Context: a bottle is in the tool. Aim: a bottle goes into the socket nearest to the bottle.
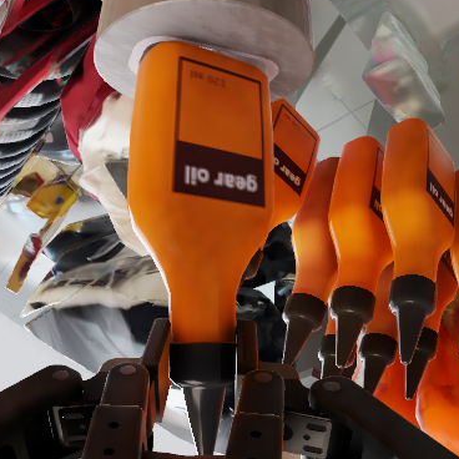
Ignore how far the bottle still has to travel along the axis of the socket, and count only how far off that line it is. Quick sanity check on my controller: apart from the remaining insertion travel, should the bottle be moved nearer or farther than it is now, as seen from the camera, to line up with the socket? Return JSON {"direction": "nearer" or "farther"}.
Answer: {"direction": "farther"}

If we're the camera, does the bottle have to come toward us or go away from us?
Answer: away from us

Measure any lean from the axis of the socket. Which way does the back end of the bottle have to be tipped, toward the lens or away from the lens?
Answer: Away from the lens

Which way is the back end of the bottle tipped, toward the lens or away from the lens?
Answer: Toward the lens

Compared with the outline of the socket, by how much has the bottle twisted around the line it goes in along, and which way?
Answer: Clockwise, 7°.

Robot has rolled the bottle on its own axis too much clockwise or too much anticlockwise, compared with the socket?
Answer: clockwise

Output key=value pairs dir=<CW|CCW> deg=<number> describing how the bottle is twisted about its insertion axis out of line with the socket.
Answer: dir=CW deg=7
